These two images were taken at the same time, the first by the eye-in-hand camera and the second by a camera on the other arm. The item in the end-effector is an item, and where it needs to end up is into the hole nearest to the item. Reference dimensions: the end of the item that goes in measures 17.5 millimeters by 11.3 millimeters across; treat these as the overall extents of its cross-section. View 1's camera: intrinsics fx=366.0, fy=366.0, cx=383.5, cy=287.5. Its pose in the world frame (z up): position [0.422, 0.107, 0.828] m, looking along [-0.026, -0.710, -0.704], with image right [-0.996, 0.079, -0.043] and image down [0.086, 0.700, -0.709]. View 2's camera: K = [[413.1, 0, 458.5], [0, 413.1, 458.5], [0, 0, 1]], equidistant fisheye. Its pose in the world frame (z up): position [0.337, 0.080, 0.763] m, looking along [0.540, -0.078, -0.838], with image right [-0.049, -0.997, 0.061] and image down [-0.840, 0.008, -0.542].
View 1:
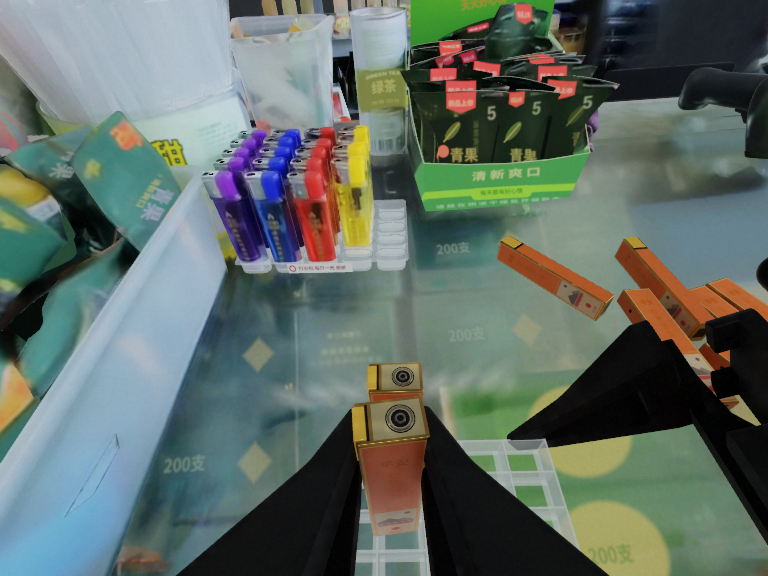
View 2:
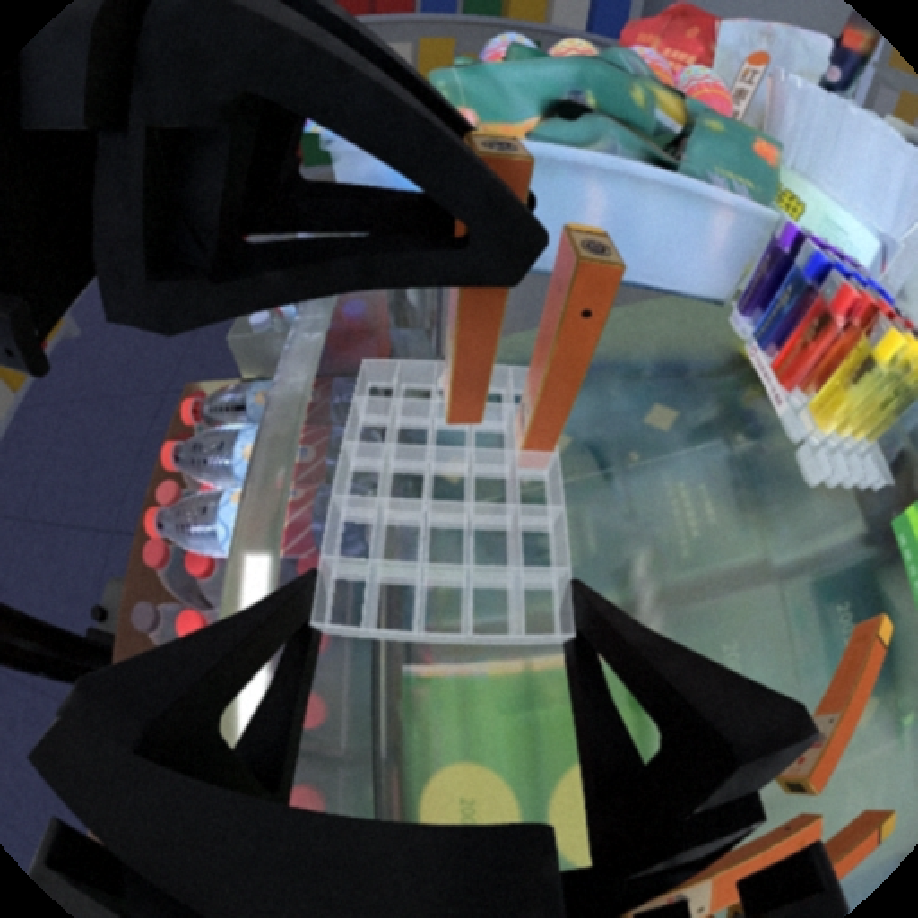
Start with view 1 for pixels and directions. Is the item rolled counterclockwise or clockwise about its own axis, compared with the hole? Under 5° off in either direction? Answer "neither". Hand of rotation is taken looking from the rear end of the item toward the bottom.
Counterclockwise
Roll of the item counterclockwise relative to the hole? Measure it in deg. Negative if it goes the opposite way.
6.5
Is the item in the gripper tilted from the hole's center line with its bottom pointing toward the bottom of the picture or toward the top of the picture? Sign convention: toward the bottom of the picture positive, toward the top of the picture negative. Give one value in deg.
1.2
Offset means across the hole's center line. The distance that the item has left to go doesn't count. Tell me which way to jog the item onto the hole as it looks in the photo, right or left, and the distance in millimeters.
Right, 2.7 millimeters
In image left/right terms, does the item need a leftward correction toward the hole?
No
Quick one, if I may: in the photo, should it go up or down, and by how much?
Down, 2.6 mm
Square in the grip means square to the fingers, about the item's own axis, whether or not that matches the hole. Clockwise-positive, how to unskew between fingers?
+6.7°
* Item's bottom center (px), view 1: (394, 517)
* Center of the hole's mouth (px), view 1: (401, 529)
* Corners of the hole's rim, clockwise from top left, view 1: (378, 511), (423, 510), (425, 549), (378, 549)
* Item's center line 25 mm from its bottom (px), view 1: (393, 496)
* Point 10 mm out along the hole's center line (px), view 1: (401, 523)
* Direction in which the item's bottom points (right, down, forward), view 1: [0.03, 0.72, 0.69]
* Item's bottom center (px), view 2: (461, 403)
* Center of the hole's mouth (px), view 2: (452, 423)
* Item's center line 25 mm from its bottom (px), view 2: (469, 345)
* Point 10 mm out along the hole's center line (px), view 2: (453, 403)
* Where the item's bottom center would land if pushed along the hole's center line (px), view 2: (460, 417)
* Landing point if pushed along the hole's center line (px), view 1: (394, 522)
